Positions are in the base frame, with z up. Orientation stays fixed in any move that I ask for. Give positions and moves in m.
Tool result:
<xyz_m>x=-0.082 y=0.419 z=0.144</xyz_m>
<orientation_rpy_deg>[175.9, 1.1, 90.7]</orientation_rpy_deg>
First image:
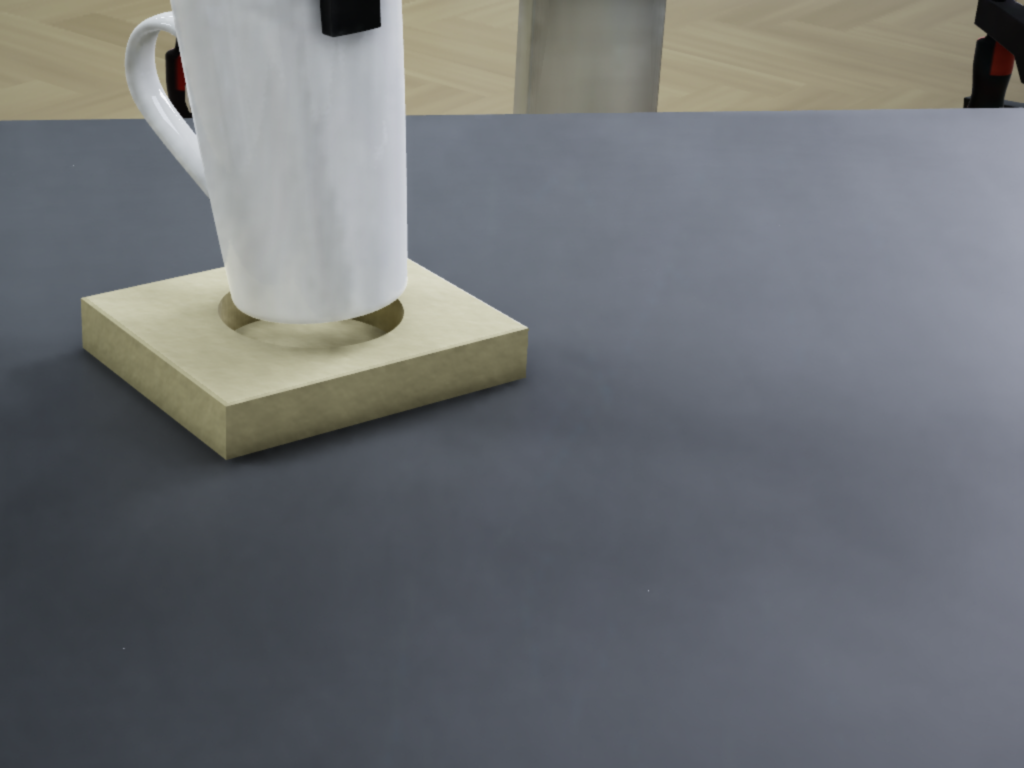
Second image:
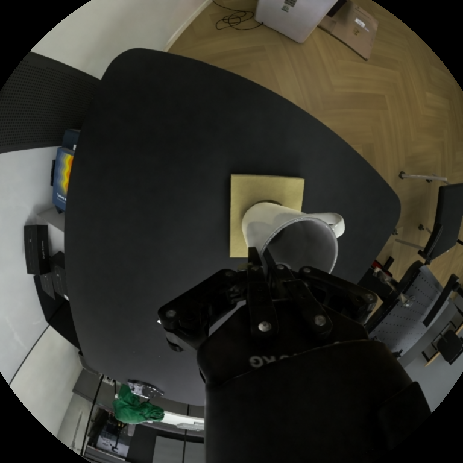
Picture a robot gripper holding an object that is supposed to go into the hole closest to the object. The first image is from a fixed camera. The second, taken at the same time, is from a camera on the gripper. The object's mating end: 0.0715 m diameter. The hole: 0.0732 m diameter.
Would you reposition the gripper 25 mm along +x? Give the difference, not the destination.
x=0.025 y=0.000 z=0.000
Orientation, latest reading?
[175.9, 1.1, 90.7]
